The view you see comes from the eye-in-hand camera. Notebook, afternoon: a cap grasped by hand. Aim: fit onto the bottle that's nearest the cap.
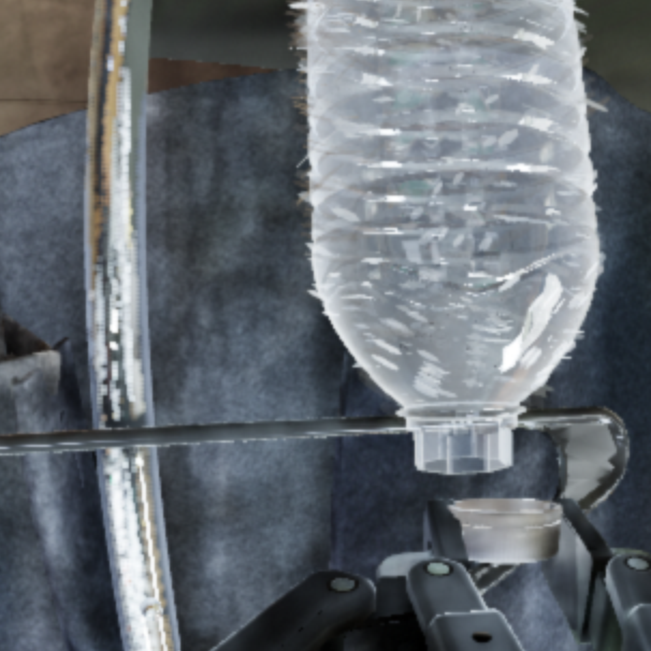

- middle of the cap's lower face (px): (504, 505)
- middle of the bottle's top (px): (462, 464)
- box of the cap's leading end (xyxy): [447, 498, 561, 513]
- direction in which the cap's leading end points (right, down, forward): [0.00, -1.00, -0.03]
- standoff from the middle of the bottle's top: 11.8 mm
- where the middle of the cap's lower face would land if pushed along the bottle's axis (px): (504, 457)
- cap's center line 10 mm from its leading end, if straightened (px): (504, 544)
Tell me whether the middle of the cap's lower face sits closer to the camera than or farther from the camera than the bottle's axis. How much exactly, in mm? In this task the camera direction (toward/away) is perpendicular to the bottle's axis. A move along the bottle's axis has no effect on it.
Unclear from this view: somewhere between 1.0 mm farther and 13.0 mm farther. A closer look or another angle would help.
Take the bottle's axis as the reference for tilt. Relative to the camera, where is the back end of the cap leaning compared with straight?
Toward the camera
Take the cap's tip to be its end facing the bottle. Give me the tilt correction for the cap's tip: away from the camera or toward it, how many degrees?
Toward the camera, 6°
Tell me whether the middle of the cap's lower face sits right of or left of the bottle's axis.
right
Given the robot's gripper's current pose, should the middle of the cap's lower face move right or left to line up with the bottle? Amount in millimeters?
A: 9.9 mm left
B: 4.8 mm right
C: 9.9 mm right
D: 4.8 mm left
A
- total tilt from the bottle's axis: 6°
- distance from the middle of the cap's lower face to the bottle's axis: 12.9 mm
